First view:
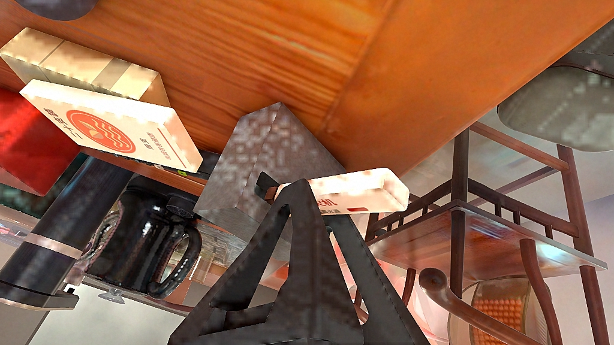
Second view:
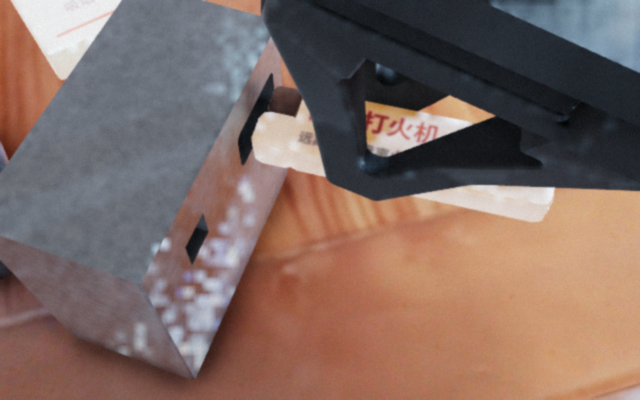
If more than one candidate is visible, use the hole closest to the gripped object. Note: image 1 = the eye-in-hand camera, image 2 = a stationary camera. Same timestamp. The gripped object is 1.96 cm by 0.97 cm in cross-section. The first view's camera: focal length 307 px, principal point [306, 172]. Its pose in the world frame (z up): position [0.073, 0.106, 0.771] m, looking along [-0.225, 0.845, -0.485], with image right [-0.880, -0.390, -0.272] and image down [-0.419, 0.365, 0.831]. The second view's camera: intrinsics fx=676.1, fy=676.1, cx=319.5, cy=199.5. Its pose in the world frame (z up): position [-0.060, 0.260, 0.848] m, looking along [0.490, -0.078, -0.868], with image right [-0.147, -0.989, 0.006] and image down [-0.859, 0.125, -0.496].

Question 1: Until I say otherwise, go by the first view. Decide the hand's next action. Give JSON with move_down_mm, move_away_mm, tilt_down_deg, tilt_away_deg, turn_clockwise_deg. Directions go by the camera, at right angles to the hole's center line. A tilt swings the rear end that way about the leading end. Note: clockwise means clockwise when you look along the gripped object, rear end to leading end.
{"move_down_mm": -5.7, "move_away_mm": -0.2, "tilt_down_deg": 1, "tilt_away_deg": 5, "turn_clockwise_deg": 1}
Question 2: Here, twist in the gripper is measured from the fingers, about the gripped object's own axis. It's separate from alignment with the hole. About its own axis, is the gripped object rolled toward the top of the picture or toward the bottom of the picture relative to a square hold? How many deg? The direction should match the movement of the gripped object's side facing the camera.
1° down
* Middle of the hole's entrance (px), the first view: [272, 192]
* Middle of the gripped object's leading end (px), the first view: [277, 202]
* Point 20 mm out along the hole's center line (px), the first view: [298, 188]
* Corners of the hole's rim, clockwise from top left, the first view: [261, 169], [289, 192], [281, 213], [252, 191]
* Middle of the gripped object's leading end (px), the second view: [261, 121]
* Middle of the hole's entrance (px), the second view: [257, 119]
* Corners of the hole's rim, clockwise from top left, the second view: [272, 69], [275, 102], [242, 169], [237, 139]
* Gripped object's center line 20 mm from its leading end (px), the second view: [337, 137]
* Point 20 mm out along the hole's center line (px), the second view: [328, 140]
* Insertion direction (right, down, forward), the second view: [-0.94, -0.29, 0.16]
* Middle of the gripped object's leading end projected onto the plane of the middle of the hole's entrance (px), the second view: [251, 118]
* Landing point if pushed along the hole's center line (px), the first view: [273, 202]
